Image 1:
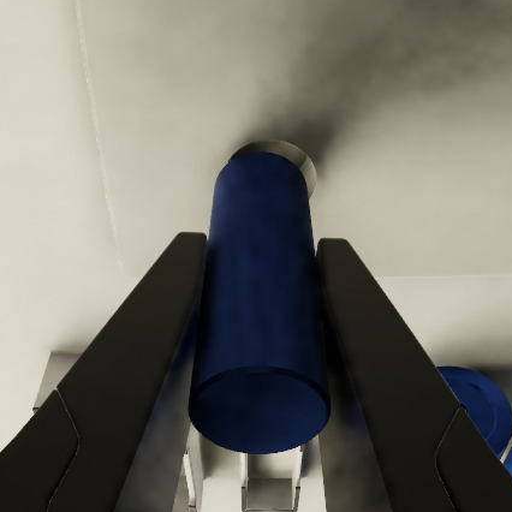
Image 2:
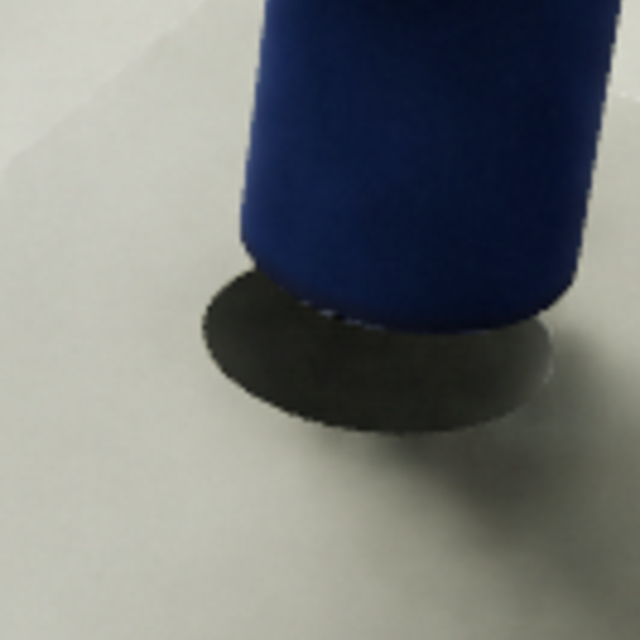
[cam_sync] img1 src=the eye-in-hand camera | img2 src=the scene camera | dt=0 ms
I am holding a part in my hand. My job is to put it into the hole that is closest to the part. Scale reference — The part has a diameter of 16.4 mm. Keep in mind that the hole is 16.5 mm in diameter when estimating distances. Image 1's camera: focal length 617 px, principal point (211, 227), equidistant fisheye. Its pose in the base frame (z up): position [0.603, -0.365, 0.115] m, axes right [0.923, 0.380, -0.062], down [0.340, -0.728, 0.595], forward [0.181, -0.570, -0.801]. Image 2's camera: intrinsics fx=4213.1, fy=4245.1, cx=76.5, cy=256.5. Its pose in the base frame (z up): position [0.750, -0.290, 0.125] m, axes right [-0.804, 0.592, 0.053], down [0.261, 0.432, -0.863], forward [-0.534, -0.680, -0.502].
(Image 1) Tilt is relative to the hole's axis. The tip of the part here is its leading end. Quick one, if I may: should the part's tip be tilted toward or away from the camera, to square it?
Toward
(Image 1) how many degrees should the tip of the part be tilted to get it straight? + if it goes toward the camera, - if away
+2°
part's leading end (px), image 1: (260, 191)
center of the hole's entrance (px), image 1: (269, 180)
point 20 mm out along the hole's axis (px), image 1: (271, 249)
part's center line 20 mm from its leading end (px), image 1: (260, 261)
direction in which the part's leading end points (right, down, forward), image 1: [0.07, -0.57, 0.82]
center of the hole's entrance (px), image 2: (378, 337)
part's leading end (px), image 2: (407, 250)
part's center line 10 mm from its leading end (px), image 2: (433, 66)
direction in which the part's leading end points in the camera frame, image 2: [-0.08, 0.85, 0.51]
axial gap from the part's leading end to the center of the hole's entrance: 4.2 mm
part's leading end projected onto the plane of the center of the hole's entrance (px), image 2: (399, 324)
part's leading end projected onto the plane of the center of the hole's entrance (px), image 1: (260, 179)
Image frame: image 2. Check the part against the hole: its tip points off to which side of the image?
Left
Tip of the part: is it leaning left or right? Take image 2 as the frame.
Left.
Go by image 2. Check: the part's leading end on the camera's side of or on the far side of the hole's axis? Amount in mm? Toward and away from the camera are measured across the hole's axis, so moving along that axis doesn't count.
1.4 mm to the far side
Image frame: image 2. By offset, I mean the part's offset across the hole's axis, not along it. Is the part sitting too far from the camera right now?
Yes
